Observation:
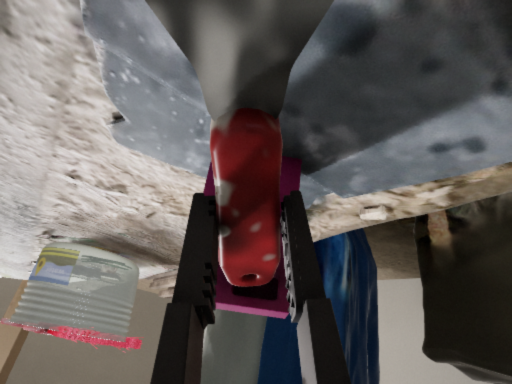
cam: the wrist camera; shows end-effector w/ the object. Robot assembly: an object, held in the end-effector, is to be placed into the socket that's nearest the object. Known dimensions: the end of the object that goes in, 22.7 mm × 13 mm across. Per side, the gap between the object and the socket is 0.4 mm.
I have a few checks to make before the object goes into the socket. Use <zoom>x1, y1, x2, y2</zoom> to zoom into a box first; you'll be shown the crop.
<zoom>170, 170, 350, 350</zoom>
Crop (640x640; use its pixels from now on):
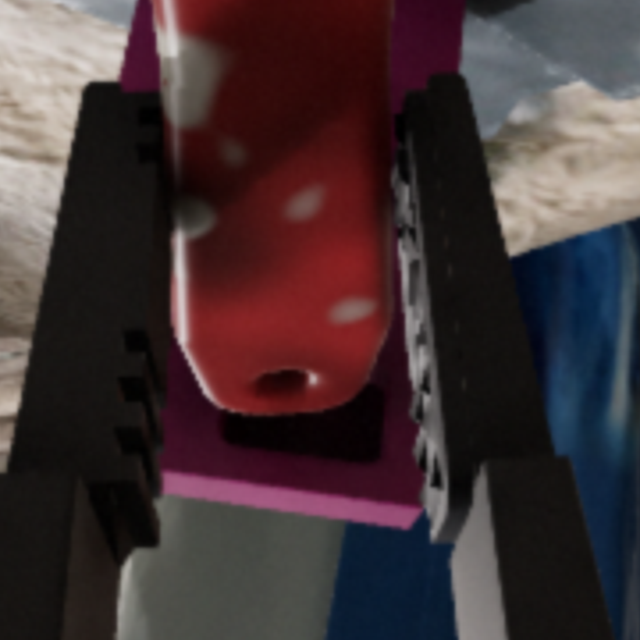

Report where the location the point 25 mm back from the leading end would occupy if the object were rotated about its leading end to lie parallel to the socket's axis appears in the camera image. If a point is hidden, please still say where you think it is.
(281, 324)

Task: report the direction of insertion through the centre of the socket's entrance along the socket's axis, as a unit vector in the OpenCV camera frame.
[-0.01, 0.46, 0.89]

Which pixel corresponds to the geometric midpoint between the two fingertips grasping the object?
(277, 134)

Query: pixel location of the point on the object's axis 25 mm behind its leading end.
(281, 292)

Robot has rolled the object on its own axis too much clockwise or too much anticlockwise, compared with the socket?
anticlockwise

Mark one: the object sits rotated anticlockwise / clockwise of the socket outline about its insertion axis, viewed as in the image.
anticlockwise

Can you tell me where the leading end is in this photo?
(283, 373)

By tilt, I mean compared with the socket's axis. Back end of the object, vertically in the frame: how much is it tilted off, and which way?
9°, up

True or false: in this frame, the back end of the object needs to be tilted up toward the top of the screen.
False

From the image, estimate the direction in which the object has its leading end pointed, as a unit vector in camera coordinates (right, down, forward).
[0.00, 0.60, 0.80]

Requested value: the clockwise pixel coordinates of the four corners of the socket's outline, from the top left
(230, 344), (393, 366), (383, 466), (214, 442)

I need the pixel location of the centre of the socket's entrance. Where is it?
(305, 404)

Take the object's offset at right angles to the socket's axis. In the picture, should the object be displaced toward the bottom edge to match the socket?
Yes

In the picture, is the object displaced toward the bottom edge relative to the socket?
No

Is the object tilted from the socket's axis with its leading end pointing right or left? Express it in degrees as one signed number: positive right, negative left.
0

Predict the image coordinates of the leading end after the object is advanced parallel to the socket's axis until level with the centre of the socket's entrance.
(284, 380)
